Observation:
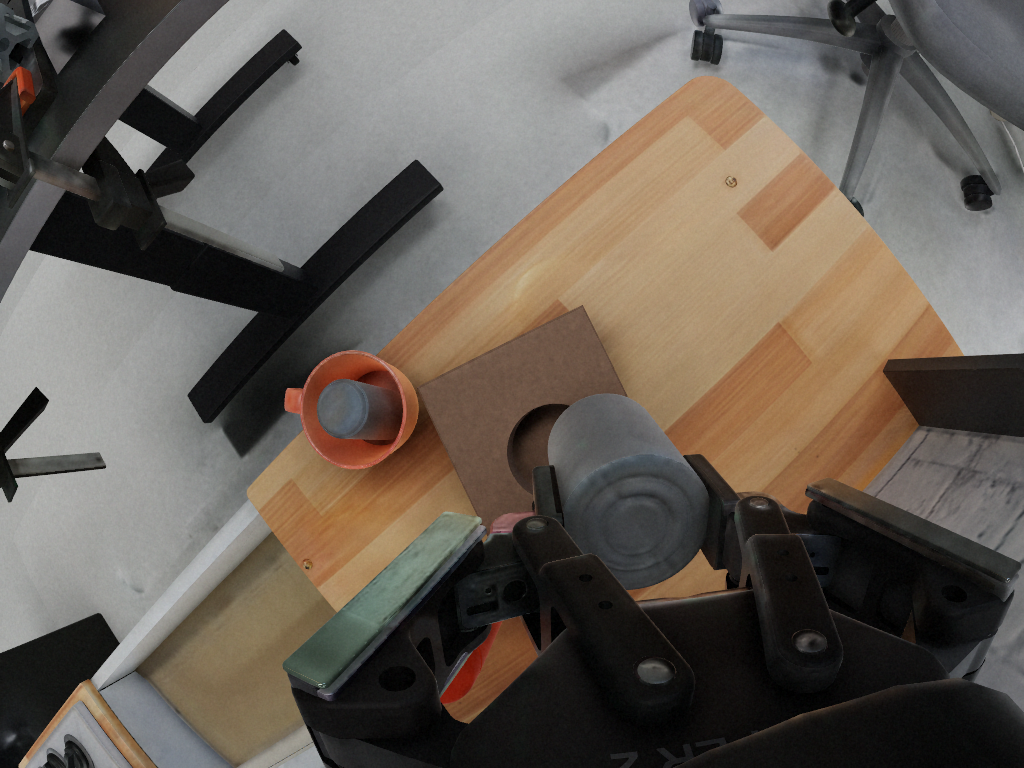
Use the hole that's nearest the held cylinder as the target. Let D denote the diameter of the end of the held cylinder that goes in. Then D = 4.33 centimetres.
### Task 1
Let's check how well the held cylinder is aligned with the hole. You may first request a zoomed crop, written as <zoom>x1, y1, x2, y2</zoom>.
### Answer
<zoom>410, 270, 710, 570</zoom>
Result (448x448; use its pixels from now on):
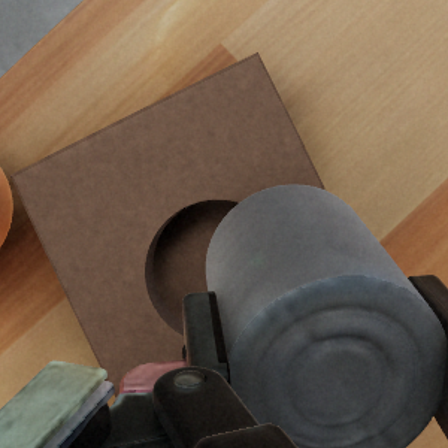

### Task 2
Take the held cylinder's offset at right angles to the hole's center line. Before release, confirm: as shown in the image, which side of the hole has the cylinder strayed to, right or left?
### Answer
Right

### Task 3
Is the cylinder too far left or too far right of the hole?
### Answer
right

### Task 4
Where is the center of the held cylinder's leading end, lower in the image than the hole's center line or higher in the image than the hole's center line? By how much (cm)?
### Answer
0.63 cm higher

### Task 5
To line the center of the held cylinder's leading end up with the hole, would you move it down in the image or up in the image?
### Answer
down

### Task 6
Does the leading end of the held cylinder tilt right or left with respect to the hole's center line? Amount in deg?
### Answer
6° left

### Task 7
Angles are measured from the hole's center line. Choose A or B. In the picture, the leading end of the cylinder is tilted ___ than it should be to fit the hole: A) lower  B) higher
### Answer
B
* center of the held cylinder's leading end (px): (289, 265)
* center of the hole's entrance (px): (217, 272)
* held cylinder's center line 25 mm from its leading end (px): (306, 304)
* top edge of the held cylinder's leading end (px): (293, 183)
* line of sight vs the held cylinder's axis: 23°
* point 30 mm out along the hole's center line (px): (212, 285)
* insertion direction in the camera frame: [0.13, 0.02, 0.99]
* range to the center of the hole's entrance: 24.2 cm

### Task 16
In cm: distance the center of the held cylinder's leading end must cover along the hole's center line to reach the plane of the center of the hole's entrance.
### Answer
Hard to tell when looking along the axis: roughly 2.70 to 5.20 cm. A look from the side would settle it.
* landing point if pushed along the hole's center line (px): (283, 252)
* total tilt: 17°
